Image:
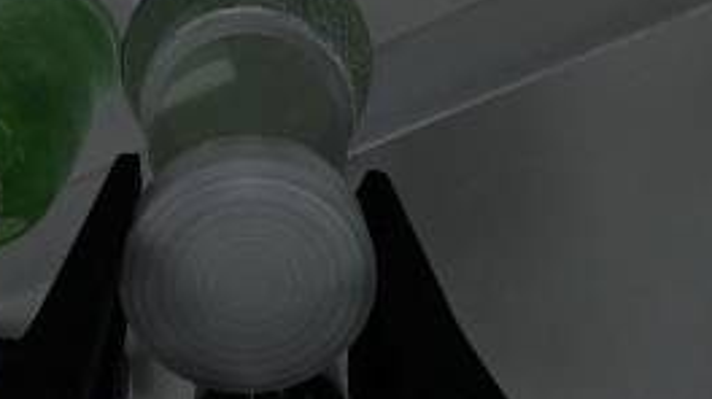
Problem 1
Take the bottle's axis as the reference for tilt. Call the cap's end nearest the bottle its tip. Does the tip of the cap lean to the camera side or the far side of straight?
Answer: It leans to the far side, by 9.1°.
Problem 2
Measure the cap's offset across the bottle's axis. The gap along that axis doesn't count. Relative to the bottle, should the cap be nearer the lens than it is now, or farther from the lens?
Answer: Nearer
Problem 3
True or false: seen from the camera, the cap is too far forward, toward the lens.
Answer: False
